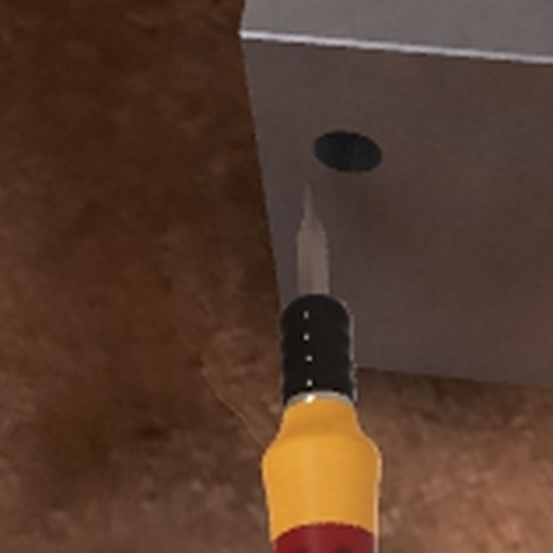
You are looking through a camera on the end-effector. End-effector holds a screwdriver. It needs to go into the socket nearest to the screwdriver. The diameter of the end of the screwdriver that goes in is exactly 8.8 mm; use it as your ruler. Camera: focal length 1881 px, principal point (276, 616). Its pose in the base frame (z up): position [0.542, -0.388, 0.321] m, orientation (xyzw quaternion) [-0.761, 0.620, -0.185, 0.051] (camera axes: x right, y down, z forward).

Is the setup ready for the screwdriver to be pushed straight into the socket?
No. Swing the screwdriver's tail end 11° left, pivoting on its leading end. Move the screwdriver 5 mm right. Then guide it straight in.
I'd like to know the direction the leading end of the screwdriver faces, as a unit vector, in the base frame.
[0.98, 0.19, -0.04]
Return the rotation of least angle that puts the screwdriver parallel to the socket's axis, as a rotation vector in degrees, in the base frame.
[0, -3, -11]
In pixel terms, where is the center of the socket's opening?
(347, 152)
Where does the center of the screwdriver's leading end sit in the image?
(309, 181)
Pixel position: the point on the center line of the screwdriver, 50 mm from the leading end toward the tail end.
(323, 509)
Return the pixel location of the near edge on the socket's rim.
(351, 131)
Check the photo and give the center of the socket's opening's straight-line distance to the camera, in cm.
27.3 cm
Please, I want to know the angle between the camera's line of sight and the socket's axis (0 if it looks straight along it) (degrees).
56°
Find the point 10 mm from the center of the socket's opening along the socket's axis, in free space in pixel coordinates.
(336, 212)
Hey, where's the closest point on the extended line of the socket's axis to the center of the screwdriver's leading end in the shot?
(341, 186)
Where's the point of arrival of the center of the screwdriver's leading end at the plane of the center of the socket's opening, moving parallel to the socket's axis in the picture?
(315, 147)
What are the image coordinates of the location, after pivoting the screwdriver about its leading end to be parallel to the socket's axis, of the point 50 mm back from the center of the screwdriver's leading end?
(248, 504)
